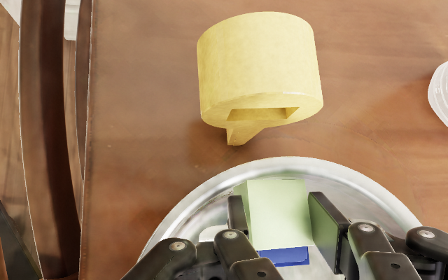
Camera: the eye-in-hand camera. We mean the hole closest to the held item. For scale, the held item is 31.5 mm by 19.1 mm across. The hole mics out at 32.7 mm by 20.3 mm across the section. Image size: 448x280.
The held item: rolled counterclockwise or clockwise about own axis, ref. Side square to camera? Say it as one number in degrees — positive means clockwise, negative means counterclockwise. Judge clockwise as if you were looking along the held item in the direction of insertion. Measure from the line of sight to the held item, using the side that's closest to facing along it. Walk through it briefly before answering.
Across its leading end, its midline runs from (239, 183) to (295, 182)
Square to the camera, that would run from (237, 185) to (299, 180)
So it's rolled about 27° clockwise
Answer: 27
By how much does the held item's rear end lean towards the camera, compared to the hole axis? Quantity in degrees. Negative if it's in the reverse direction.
4
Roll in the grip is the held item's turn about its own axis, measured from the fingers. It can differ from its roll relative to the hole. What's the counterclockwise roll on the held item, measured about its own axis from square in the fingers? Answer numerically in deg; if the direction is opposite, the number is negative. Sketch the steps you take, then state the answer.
Across its leading end, its midline runs from (239, 183) to (295, 182)
Square in the fingers, that would run from (237, 185) to (298, 180)
So it's rolled about 16° clockwise
Answer: -16
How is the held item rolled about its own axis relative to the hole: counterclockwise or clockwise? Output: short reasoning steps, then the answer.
Across its leading end, its midline runs from (239, 183) to (295, 182)
Matched to the hole, that would run from (237, 184) to (297, 181)
So it's rolled about 11° clockwise
Answer: Clockwise
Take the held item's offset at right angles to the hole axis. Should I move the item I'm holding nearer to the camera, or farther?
I should move it nearer.
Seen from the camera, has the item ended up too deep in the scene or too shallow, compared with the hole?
Too deep
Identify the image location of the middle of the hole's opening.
(261, 114)
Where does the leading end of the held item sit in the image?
(268, 182)
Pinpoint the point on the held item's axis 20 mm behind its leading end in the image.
(272, 223)
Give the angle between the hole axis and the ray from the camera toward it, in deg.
74
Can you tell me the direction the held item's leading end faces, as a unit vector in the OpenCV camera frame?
[-0.07, -0.96, 0.29]
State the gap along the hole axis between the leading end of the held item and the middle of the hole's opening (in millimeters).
32.8
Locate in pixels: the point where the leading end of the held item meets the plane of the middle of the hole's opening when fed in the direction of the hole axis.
(261, 120)
